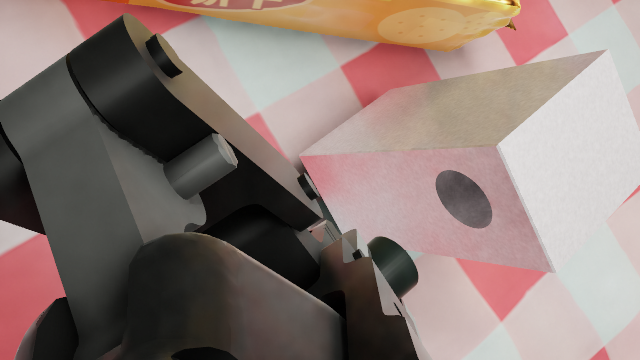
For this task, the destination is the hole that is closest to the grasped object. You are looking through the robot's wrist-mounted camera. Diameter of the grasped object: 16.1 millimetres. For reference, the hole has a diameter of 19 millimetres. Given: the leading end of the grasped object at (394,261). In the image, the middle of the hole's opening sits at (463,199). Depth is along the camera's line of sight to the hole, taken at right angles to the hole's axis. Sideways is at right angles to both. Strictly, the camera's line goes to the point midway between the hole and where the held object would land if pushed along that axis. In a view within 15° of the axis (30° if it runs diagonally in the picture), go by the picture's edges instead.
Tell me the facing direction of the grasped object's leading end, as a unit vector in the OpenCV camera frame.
[0.70, -0.52, 0.48]

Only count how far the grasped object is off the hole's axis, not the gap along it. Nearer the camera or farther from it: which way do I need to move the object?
Nearer the camera.

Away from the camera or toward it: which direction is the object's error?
Away from the camera.

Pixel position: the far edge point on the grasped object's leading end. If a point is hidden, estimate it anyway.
(383,271)

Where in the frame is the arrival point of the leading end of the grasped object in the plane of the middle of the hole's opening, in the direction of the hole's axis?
(458,204)

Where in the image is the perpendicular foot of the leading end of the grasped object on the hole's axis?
(398,257)

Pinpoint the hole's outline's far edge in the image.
(448,212)

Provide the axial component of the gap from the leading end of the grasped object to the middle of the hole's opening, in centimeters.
2.6 cm

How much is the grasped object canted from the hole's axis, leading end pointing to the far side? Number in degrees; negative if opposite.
4

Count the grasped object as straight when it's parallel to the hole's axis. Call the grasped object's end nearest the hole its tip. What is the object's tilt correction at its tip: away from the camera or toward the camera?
The tip needs 4° toward the camera.
